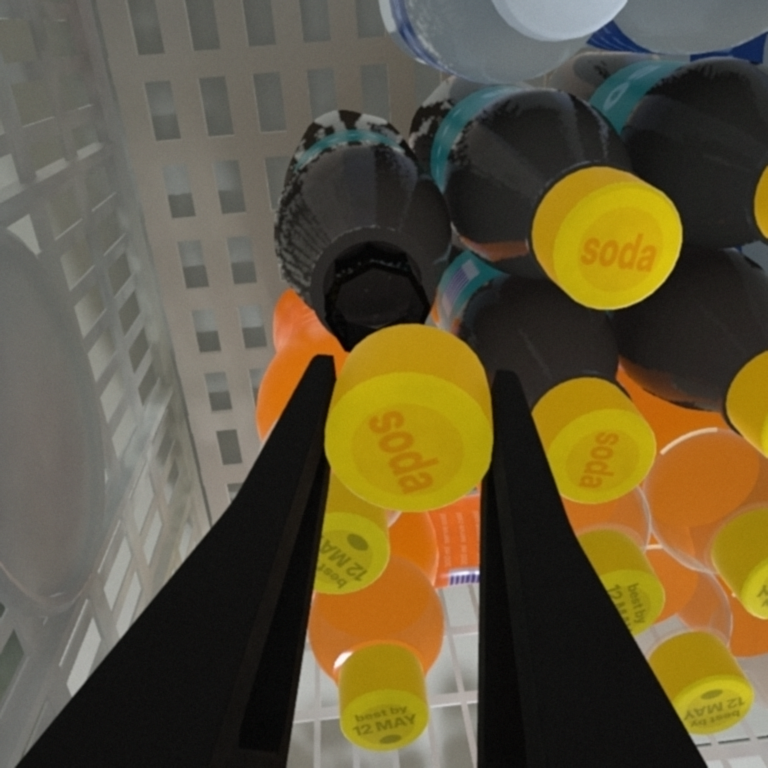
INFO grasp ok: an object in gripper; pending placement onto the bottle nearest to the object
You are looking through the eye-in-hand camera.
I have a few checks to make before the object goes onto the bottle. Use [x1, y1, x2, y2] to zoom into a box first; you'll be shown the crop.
[220, 190, 580, 550]
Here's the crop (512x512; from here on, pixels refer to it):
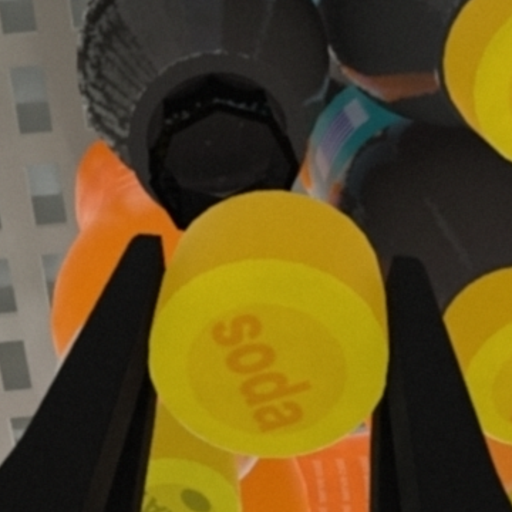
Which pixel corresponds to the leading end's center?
(273, 287)
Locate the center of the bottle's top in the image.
(224, 175)
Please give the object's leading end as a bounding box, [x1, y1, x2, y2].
[167, 190, 381, 374]
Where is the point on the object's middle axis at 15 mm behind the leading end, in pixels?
(268, 351)
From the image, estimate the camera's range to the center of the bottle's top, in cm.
15.3 cm
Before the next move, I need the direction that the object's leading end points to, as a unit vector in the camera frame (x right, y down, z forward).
[0.08, -0.49, 0.87]
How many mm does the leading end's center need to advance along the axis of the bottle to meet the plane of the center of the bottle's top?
28.3 mm
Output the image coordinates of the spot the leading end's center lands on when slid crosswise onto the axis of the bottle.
(239, 255)
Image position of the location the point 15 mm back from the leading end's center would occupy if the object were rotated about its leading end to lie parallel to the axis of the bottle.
(288, 346)
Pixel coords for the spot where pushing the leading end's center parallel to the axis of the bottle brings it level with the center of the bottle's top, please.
(253, 203)
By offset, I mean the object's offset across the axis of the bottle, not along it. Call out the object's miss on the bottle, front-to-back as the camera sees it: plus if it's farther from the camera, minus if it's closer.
+5.6 mm
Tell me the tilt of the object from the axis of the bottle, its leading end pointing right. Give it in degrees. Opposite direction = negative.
9
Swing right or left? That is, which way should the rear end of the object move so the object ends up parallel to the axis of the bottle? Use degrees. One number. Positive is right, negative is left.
9
